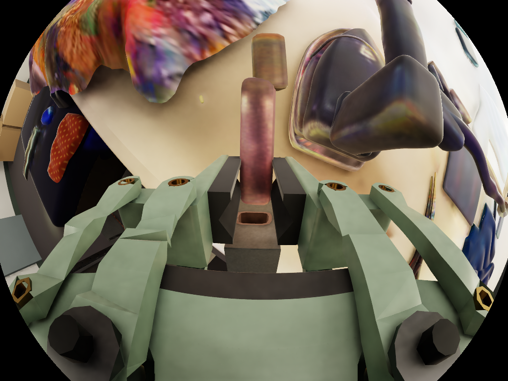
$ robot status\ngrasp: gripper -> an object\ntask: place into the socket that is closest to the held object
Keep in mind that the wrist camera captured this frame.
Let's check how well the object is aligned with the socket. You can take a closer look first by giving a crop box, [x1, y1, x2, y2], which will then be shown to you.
[170, 60, 370, 260]
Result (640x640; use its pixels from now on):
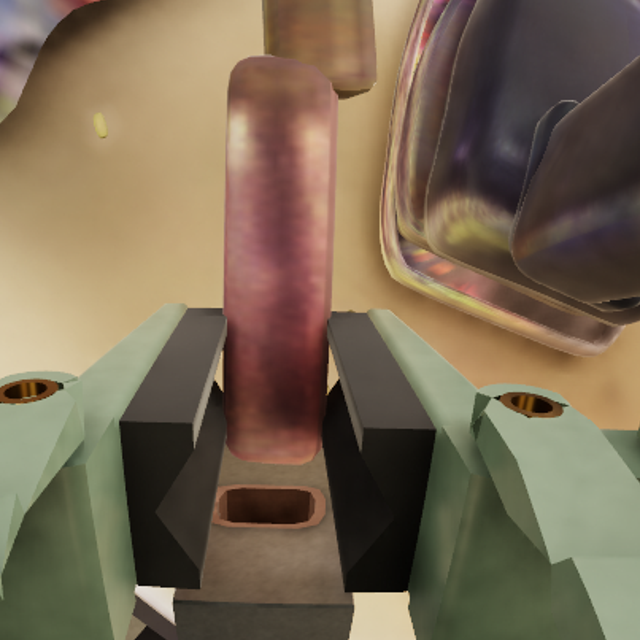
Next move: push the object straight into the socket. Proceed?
No. Swing the object's tail end 13.6 degrees to the near side, pivoting on its leading end. Shift the object 2 mm left and 9 mm to the far side. Then push it straight in.
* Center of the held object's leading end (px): (276, 461)
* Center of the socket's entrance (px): (266, 505)
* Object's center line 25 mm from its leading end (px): (278, 327)
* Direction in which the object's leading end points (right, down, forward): [-0.01, 0.95, 0.32]
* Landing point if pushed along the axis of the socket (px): (273, 535)
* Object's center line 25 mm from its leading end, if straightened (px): (279, 337)
